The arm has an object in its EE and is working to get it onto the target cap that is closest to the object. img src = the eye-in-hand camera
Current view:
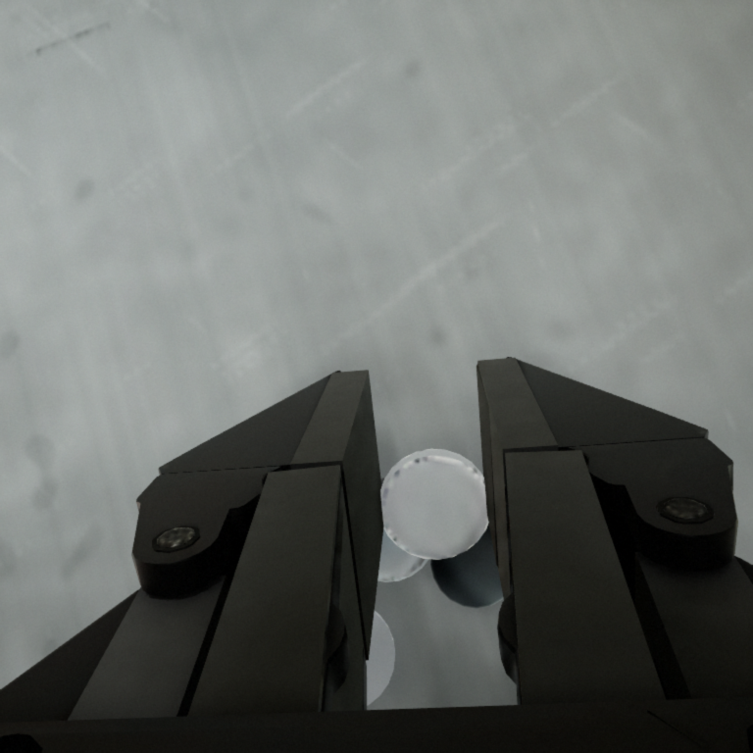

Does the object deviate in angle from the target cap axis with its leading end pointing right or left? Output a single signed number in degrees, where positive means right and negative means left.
-6

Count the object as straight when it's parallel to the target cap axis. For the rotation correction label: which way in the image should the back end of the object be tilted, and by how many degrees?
Left, 6°

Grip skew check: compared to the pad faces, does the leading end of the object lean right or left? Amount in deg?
left, 3°

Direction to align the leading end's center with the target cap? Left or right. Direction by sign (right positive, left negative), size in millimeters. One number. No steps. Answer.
-9.9

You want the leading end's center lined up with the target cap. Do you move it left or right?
left

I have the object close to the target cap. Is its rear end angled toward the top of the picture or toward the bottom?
Bottom

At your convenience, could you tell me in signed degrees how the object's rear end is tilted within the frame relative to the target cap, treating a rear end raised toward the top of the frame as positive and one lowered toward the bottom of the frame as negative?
-19°

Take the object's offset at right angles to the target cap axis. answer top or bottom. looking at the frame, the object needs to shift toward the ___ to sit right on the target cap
bottom

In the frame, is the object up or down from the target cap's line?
It's up from the line in the frame.
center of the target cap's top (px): [385, 529]
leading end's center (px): [434, 502]
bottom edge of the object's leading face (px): [434, 554]
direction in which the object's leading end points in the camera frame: [0.04, -0.17, 0.99]
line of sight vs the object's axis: 20°

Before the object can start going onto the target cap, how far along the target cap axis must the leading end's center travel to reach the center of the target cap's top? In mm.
Hard to tell when looking along the axis: probably 0 to 12 mm. A look from the side would settle it.
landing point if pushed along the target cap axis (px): [437, 500]
